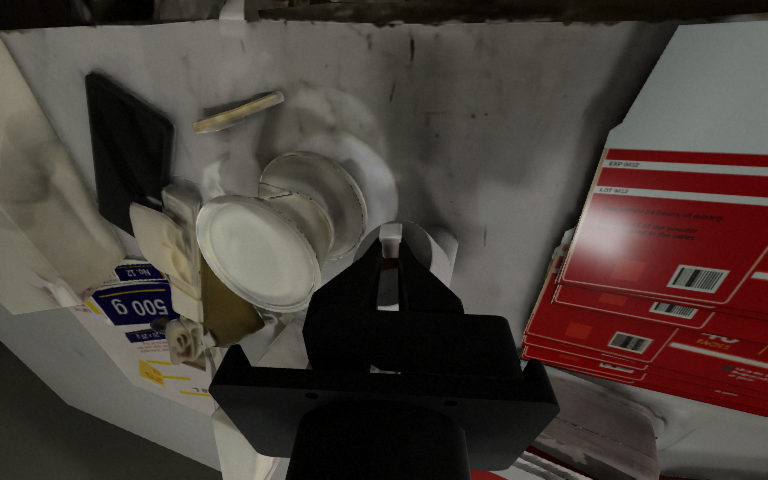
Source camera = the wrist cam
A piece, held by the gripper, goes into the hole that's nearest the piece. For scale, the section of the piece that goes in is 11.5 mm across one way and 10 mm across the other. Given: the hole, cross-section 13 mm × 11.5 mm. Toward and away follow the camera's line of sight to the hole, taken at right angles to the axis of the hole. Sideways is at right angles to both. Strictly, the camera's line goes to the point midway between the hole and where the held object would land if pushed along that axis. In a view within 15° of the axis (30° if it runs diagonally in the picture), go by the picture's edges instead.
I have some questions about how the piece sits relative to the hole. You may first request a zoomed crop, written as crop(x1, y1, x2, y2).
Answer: crop(330, 230, 430, 330)
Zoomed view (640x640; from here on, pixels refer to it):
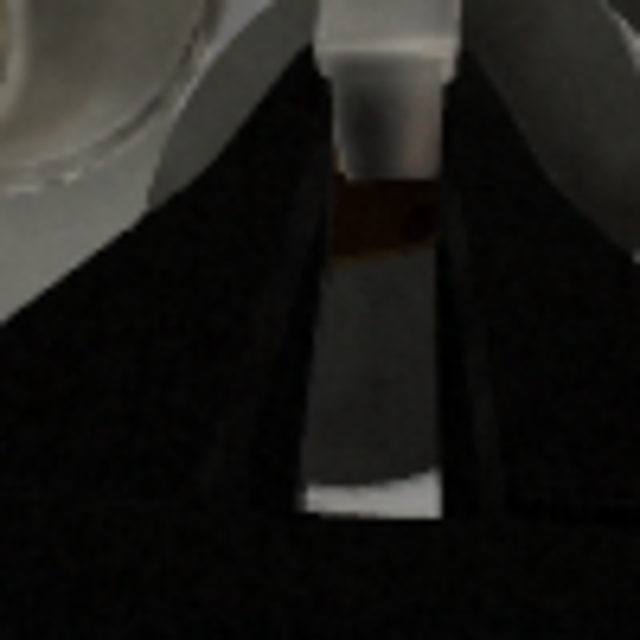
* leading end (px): (391, 142)
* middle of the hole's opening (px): (379, 197)
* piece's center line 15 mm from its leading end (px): (387, 67)
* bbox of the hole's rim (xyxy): [321, 133, 437, 261]
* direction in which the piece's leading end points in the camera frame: [0.04, 0.49, 0.87]
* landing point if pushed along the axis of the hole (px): (417, 163)
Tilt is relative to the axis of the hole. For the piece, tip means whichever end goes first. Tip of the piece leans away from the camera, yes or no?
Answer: Yes
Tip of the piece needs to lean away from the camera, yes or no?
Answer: No
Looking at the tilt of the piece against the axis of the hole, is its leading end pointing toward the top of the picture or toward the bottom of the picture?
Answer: down
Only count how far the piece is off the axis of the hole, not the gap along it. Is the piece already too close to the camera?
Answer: Yes
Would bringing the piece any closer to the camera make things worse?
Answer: Yes
